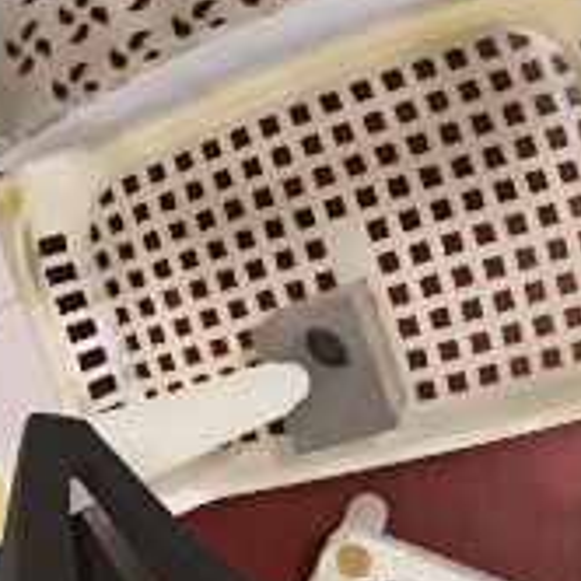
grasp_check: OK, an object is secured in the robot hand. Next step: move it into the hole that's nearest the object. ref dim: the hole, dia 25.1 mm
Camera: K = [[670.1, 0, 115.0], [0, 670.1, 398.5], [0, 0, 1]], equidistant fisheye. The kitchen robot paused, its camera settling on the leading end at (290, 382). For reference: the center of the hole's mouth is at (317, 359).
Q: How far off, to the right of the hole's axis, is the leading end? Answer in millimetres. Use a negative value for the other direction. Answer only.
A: -6

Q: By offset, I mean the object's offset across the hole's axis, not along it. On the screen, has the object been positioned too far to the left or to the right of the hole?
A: It has been positioned too far to the left.

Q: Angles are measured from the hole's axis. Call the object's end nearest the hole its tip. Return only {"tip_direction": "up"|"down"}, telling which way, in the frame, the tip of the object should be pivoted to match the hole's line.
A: {"tip_direction": "up"}

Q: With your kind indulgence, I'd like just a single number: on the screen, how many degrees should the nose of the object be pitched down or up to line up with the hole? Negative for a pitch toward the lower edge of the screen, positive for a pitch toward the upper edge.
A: +3.2°

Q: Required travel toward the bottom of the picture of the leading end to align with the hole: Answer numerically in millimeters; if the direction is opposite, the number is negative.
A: -6

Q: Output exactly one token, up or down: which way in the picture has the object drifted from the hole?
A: down

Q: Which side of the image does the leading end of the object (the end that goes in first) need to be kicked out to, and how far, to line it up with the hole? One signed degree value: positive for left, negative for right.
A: 12.7°

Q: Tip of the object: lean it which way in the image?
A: Left
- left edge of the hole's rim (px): (285, 355)
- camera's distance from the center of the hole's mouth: 26.2 cm
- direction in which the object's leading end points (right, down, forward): [0.64, -0.19, 0.74]
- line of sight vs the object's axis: 27.3°

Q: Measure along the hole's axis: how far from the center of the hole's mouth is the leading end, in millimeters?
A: Hard to tell at this size: about 11 to 39 mm. A closer look would help.
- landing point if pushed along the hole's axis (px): (300, 371)
